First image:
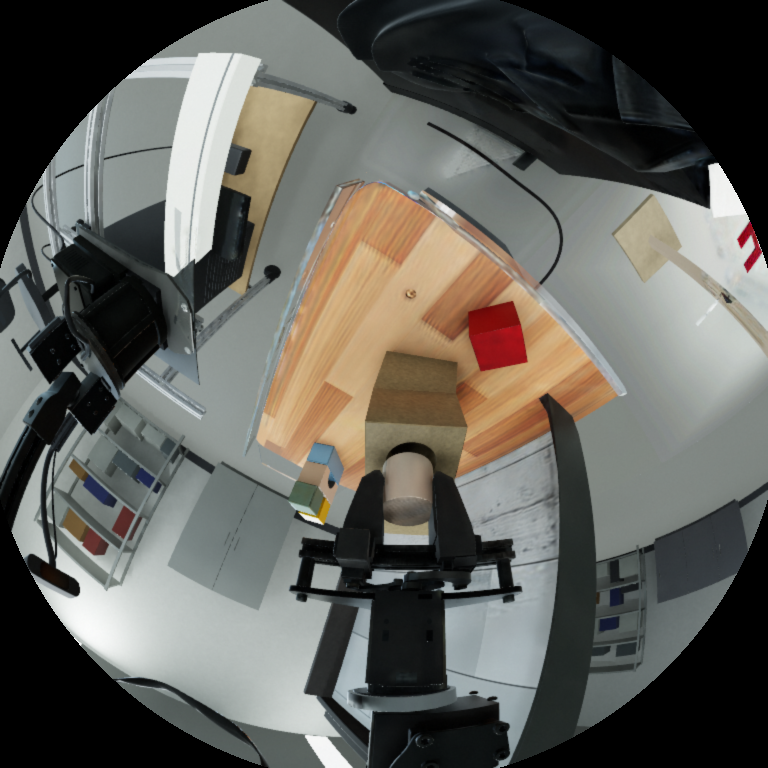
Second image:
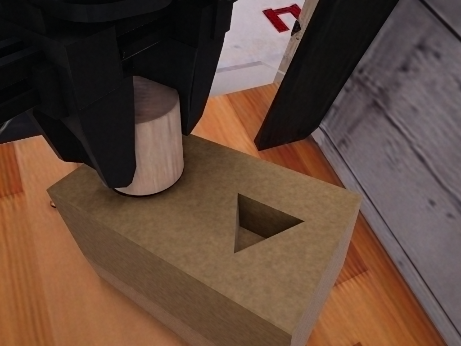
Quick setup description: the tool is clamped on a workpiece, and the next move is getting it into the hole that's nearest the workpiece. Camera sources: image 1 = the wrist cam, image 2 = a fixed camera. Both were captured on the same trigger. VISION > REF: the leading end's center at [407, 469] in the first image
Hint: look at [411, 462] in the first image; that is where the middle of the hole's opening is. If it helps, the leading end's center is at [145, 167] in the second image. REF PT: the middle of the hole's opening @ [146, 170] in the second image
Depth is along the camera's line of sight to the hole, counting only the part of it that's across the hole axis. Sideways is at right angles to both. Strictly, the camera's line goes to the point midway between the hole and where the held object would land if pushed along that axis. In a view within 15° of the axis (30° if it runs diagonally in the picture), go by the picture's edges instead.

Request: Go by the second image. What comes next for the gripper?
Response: Tilt the workpiece's back end 5 deg left and 4 deg away from the camera, pivoting on its leading end. Move the workpiece 2.9 mm away from the camera. Then slide it straight in.
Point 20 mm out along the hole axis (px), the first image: [411, 486]
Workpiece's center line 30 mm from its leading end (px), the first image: [407, 512]
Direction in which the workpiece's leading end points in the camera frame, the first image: [0.06, -0.51, 0.86]
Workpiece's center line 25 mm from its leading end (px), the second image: [135, 111]
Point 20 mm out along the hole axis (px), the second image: [134, 127]
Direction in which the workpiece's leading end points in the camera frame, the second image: [-0.05, 0.72, 0.69]
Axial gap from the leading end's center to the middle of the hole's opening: 3.7 mm
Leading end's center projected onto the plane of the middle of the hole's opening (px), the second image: [147, 175]
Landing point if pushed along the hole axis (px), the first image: [407, 465]

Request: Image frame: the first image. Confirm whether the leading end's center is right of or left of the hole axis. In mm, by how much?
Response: Left, 2.1 mm

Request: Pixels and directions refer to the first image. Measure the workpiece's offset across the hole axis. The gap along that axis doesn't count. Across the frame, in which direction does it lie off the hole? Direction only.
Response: left
